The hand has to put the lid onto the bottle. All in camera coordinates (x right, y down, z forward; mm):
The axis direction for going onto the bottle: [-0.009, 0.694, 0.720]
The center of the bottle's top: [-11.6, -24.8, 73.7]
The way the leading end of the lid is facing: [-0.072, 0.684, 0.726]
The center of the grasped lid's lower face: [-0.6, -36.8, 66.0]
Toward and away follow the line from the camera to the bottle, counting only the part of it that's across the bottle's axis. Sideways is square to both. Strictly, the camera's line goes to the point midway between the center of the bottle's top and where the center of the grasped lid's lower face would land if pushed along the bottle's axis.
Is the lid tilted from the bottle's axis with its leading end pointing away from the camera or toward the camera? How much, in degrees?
Away, 1 deg

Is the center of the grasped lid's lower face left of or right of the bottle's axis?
Right

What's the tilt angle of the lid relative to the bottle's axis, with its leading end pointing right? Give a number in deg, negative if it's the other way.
-4

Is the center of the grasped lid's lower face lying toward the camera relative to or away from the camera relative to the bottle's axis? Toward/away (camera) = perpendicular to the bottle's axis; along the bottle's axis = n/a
Away
